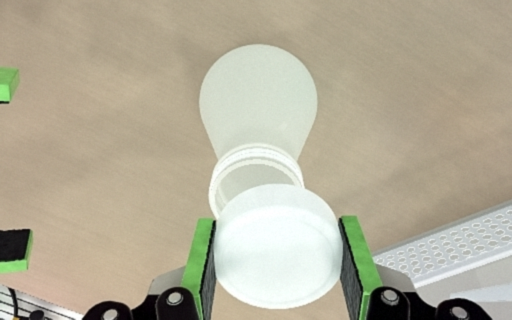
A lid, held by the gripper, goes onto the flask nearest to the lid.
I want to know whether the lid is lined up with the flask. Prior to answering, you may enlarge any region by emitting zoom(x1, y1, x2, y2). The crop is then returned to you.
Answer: zoom(110, 90, 340, 320)
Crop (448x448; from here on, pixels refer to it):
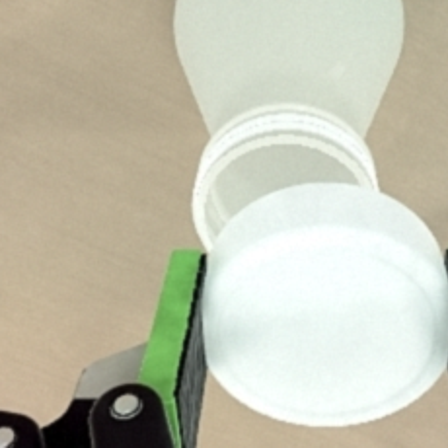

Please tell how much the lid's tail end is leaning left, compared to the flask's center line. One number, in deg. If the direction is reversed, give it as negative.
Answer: 1

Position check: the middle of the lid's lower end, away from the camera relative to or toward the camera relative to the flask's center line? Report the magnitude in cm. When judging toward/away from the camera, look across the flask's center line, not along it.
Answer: 0.57 cm away

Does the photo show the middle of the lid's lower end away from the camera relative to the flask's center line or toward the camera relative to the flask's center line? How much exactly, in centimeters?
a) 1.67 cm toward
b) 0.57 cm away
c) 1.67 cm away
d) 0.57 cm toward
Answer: b

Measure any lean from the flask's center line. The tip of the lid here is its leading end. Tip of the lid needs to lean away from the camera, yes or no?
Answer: Yes

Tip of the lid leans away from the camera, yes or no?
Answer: No
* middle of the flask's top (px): [287, 217]
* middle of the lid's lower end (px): [324, 281]
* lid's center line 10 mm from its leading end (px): [325, 311]
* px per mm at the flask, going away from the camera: 3.4
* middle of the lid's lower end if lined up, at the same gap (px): [286, 262]
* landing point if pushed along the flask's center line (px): [321, 236]
